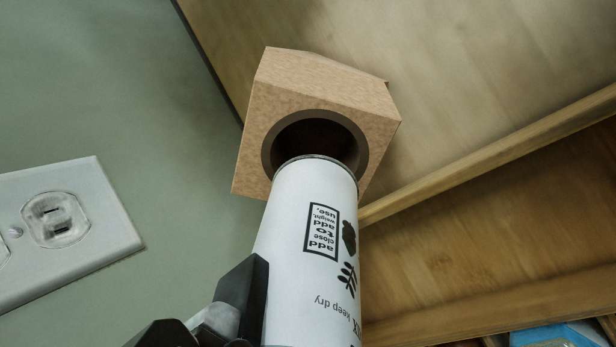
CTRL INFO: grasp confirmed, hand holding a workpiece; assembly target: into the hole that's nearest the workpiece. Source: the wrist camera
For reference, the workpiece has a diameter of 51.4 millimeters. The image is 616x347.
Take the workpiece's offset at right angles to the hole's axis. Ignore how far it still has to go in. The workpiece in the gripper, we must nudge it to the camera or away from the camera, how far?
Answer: To the camera, 7 mm.
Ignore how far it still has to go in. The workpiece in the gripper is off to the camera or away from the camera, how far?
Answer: Away from the camera, 7 mm.
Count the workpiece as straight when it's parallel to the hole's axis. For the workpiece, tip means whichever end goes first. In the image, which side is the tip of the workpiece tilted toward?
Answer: Right
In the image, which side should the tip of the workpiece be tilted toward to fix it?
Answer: Left
